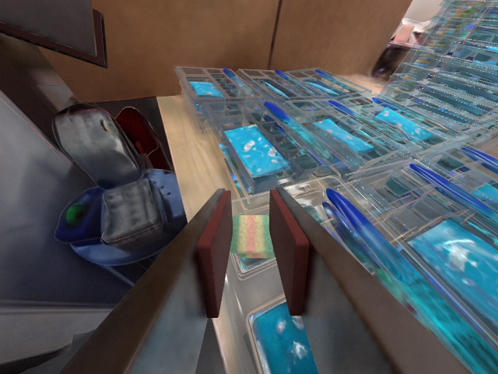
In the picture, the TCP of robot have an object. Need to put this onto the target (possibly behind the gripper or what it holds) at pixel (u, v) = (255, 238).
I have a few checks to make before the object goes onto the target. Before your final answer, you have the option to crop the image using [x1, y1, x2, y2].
[190, 170, 290, 270]
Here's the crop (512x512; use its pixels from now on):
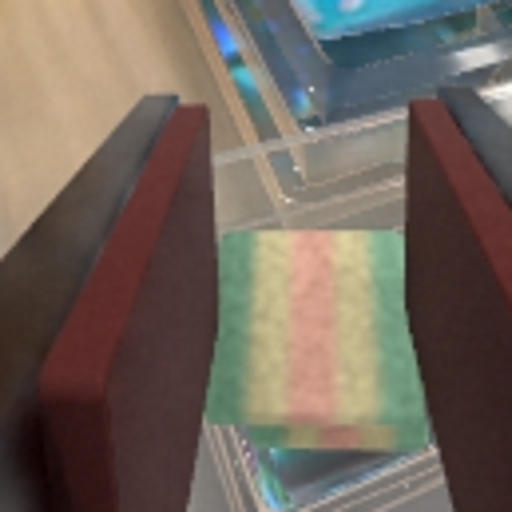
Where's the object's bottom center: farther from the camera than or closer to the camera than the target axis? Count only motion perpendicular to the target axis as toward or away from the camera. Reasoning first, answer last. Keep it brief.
Bottom at (312, 326), target at (337, 349)
Gap along the axis ≈ 14.1 mm
Pushed straight on, it lands at (298, 373)
Its miss has a component of 35.9 px closer to the camera
Scale that way ≈ 8.15 px/mm
Offset = 35.9 / 8.15 = 4.4 mm
Answer: Closer
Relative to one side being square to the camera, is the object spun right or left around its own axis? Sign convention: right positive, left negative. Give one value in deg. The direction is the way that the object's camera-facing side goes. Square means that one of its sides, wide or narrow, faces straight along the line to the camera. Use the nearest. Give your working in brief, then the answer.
Across its bottom, its midline runs from (213, 326) to (411, 326)
Square to the camera, that would run from (213, 326) to (411, 326)
So it's rolled about 0°
Answer: 0
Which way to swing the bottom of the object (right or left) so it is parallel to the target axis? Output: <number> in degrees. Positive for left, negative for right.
9
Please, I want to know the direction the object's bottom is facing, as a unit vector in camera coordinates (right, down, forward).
[0.01, 0.76, 0.65]
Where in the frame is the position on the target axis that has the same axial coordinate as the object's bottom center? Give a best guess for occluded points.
(355, 301)
